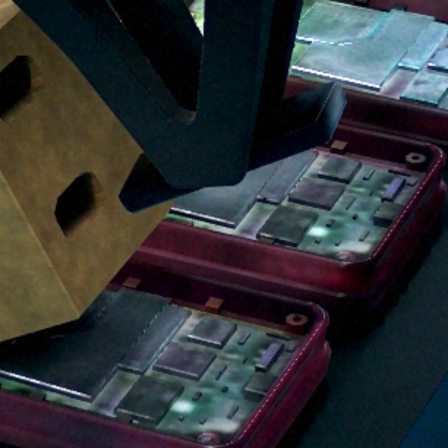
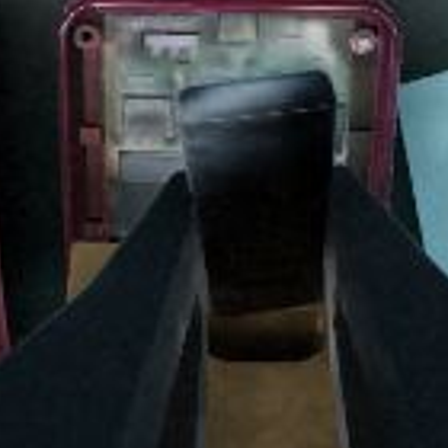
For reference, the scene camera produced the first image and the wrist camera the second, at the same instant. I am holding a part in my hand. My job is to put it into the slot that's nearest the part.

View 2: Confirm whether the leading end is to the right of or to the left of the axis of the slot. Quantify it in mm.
0.2 mm right
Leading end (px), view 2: (266, 298)
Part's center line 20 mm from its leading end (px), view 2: (263, 225)
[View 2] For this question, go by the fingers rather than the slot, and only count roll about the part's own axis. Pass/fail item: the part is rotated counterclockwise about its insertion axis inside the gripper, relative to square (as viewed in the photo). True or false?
True
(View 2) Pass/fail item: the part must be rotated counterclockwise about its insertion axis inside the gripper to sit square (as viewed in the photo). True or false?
False
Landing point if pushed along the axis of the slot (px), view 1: (78, 202)
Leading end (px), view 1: (132, 185)
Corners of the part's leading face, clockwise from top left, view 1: (136, 152), (151, 173), (127, 219), (113, 196)
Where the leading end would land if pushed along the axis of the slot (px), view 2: (262, 338)
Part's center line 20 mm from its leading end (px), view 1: (218, 153)
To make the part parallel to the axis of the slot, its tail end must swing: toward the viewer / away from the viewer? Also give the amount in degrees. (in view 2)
1.4 degrees away
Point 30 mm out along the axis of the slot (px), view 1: (203, 163)
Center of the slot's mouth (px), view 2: (261, 336)
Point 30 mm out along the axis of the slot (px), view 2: (272, 234)
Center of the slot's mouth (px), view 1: (79, 203)
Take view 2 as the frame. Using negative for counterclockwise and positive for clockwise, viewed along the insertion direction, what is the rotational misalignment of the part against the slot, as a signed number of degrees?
-7.3°
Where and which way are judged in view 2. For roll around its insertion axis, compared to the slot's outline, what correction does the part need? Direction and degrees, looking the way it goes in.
Clockwise 7.3°
